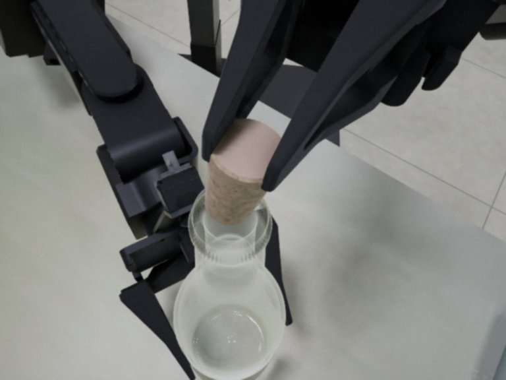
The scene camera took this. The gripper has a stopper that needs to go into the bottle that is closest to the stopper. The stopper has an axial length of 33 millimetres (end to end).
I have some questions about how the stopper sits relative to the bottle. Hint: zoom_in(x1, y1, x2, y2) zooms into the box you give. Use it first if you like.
zoom_in(140, 130, 310, 300)
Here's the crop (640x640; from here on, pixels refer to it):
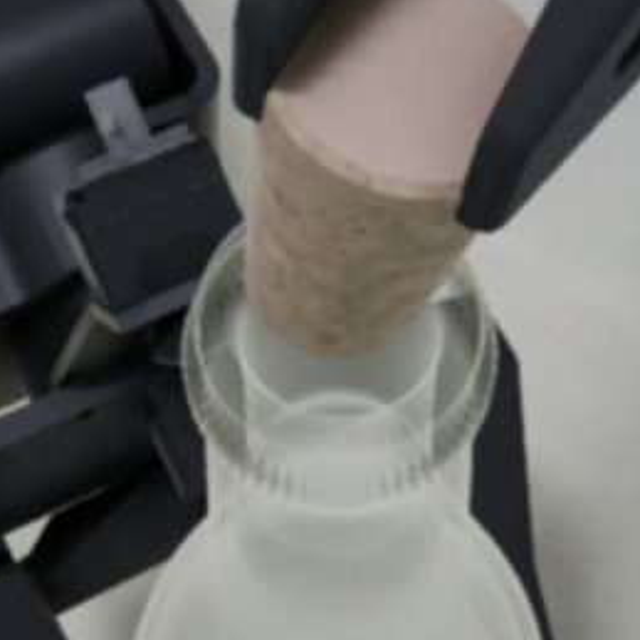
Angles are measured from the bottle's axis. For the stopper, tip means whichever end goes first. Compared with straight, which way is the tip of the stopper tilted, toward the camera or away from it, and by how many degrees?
Toward the camera, 2°
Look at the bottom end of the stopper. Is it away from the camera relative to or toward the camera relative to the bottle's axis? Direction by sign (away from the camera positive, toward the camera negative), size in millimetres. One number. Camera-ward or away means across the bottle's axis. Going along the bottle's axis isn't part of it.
-0.1
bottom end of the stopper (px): (332, 282)
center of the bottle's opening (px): (340, 307)
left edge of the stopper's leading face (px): (241, 273)
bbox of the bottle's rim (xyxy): [225, 208, 455, 414]
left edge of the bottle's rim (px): (224, 308)
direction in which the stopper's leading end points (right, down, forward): [-0.23, 0.52, 0.82]
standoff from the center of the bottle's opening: 5.5 mm
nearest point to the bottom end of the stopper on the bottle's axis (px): (340, 281)
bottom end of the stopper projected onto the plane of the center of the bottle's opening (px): (332, 308)
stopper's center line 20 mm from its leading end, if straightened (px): (331, 169)
